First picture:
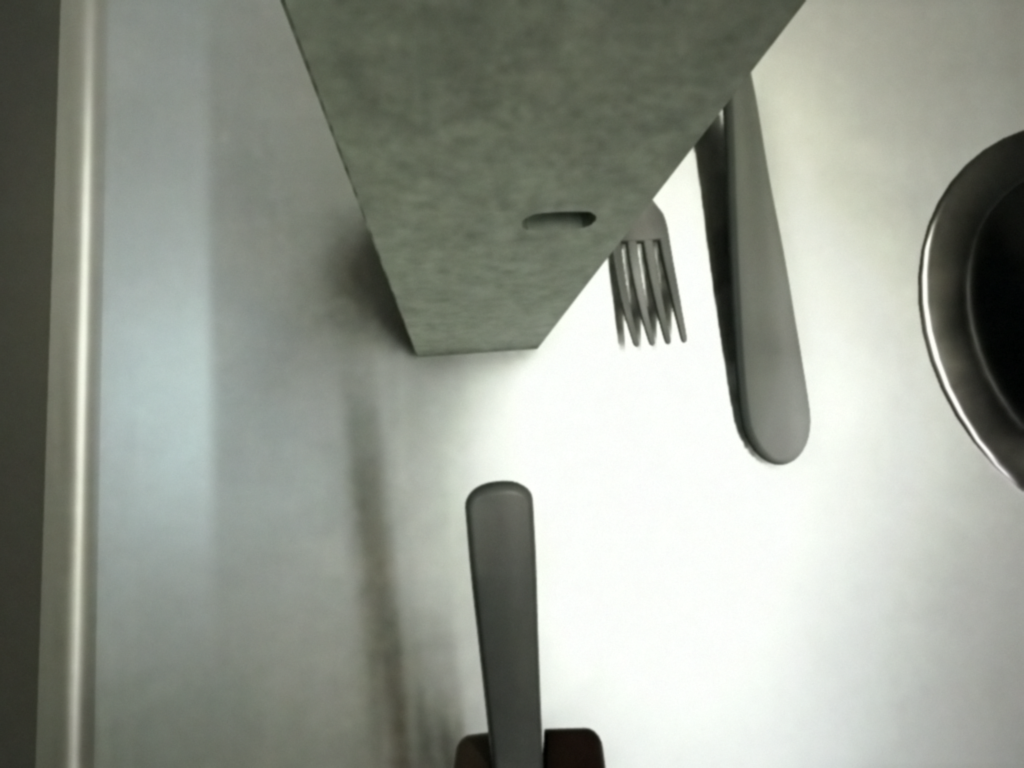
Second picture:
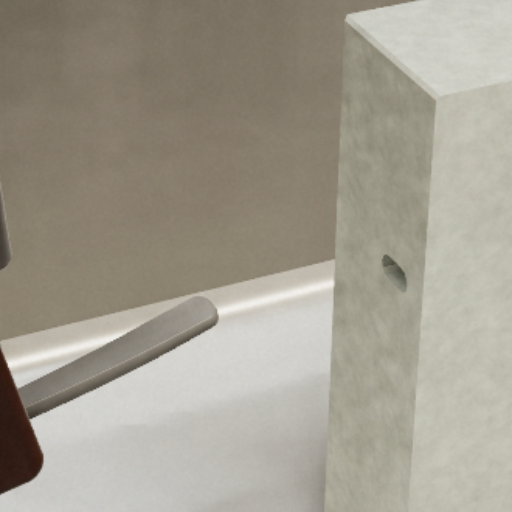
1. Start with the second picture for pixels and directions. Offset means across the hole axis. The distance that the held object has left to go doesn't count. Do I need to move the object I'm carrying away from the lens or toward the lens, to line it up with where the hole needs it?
I need to move it toward the lens.
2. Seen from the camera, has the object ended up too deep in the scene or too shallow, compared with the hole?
Too deep
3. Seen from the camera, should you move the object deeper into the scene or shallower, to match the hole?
Shallower
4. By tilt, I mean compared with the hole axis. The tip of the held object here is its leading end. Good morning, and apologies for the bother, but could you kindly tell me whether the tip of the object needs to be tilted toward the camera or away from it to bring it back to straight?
Away
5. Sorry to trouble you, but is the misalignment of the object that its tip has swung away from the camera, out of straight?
No
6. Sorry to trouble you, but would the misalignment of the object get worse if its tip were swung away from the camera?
No
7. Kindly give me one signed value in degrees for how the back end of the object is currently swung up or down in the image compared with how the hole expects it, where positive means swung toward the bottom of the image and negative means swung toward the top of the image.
+14°
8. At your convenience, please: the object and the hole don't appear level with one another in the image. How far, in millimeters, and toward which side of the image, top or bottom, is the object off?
Toward the top, 1.8 mm
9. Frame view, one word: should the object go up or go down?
down
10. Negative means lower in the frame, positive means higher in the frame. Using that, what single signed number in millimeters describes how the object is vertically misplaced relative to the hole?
+1.8 mm
